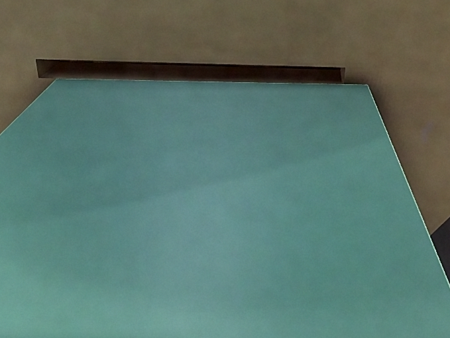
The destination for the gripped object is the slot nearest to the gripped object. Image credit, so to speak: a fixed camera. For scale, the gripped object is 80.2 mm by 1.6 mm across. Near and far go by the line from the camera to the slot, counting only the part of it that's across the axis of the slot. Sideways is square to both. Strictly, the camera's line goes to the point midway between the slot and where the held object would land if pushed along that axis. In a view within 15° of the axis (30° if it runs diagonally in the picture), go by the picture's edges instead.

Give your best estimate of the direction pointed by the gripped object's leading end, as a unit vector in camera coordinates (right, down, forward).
[0.18, -0.48, 0.86]

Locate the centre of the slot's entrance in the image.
(180, 73)

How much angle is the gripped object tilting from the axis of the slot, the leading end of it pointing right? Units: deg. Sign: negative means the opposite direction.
-4

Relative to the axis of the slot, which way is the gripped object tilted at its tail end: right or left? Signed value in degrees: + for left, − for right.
-4

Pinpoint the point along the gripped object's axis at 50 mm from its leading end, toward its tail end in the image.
(172, 181)

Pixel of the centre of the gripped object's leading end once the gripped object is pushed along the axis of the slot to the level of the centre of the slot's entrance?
(207, 77)

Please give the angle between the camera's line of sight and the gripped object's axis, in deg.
21°

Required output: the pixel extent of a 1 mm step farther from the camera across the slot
3.5

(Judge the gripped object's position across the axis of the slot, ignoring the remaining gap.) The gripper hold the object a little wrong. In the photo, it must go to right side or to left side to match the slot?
Left side

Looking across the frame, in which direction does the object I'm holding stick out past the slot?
To the right.

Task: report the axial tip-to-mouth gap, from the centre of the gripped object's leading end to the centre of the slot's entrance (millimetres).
5.6 mm

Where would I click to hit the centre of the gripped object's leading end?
(204, 84)
